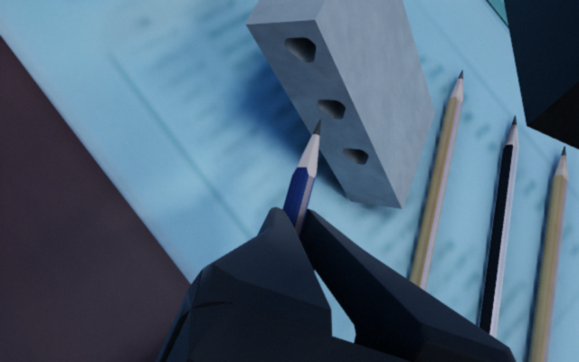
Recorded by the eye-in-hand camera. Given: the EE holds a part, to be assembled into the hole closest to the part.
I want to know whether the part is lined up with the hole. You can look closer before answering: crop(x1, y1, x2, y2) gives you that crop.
crop(240, 60, 370, 190)
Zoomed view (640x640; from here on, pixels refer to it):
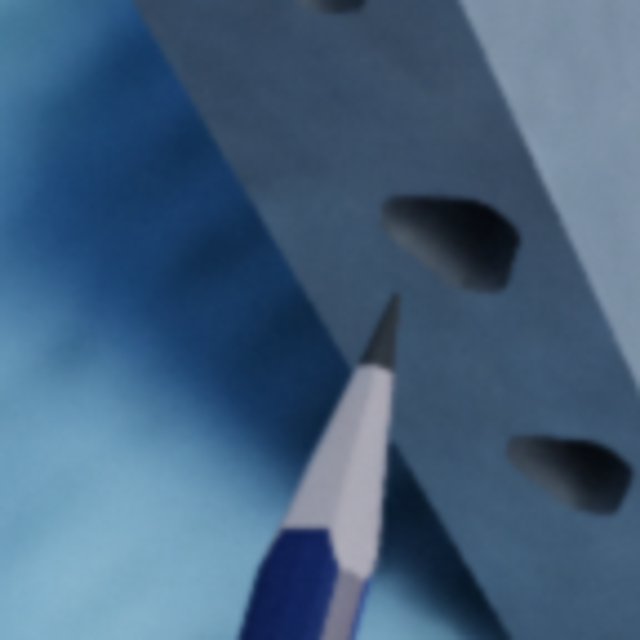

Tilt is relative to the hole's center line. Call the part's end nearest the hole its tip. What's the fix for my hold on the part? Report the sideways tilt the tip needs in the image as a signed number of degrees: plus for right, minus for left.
8°

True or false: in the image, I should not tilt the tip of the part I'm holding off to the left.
True

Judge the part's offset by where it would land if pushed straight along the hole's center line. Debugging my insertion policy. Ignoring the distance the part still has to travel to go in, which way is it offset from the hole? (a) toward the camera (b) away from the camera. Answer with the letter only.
b

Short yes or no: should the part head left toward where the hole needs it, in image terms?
No

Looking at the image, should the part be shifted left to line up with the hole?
No

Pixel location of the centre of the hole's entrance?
(454, 240)

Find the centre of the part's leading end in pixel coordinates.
(396, 295)

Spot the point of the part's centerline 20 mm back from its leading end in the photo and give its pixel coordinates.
(320, 574)

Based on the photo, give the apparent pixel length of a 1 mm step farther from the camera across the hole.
9.0

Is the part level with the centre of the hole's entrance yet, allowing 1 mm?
no

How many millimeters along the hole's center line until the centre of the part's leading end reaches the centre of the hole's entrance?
4 mm

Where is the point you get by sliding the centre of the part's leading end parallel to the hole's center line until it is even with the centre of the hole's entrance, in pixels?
(420, 242)

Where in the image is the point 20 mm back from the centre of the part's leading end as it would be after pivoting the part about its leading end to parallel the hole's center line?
(277, 555)
